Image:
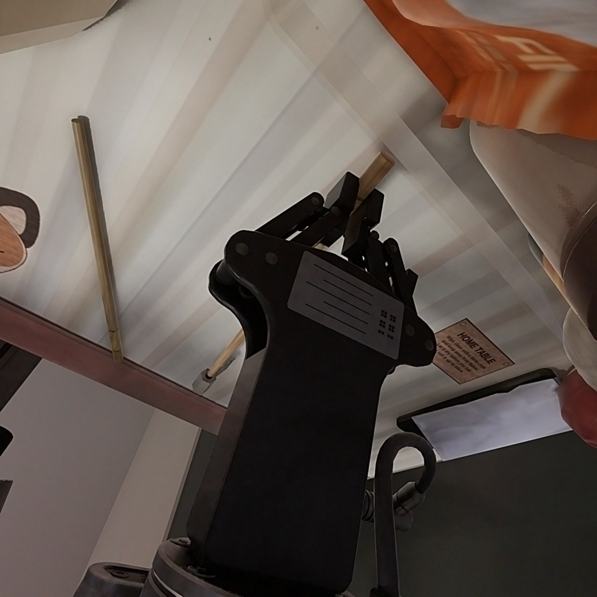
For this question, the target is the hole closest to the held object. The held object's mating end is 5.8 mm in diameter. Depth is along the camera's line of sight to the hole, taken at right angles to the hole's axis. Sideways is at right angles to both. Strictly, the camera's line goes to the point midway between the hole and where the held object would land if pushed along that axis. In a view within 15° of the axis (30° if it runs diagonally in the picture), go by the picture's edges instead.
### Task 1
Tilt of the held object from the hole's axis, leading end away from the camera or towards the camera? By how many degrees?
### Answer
away, 4.0°
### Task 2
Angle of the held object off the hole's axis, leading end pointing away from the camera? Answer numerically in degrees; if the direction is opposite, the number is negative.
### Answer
+4.0
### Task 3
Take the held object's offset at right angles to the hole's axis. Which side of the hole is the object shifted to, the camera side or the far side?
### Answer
The far side, 1.5 mm.
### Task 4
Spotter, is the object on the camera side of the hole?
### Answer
No
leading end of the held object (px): (210, 373)
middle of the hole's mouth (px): (208, 375)
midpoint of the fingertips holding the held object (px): (356, 190)
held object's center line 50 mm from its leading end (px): (230, 349)
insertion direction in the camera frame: [-0.52, 0.58, 0.63]
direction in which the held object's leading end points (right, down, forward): [-0.49, 0.54, 0.68]
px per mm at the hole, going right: 1.1
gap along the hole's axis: 1.4 mm
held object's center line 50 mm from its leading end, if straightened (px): (231, 346)
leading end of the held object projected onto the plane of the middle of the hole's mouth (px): (209, 374)
